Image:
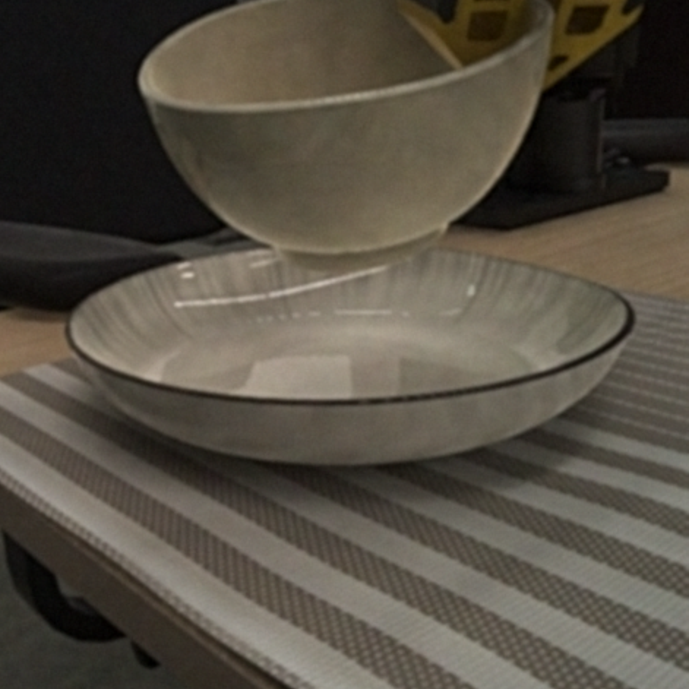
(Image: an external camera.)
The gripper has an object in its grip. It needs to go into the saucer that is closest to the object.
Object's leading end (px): [358, 232]
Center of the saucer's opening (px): [338, 306]
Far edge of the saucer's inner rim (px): [340, 249]
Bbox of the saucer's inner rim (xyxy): [73, 250, 621, 403]
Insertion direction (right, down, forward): [0.06, 0.96, 0.29]
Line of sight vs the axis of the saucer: 74 degrees
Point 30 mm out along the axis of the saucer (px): [337, 217]
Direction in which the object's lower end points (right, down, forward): [0.19, 0.83, 0.52]
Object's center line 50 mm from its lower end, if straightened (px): [356, 77]
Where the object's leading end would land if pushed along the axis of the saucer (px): [359, 300]
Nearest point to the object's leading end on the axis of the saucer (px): [337, 237]
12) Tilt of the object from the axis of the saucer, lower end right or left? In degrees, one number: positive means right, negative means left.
+6
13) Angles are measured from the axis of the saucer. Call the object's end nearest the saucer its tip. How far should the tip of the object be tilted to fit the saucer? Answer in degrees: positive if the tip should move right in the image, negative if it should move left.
-6°
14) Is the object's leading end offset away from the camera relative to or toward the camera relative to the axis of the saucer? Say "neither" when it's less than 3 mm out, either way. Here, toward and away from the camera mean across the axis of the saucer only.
Away
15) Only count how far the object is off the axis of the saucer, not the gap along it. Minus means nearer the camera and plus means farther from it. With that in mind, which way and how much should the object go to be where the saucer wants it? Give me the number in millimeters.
-7 mm
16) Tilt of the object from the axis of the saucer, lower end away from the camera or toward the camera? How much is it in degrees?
Away, 16 degrees
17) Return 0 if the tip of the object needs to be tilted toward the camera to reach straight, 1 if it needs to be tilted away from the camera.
0
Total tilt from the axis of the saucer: 17 degrees
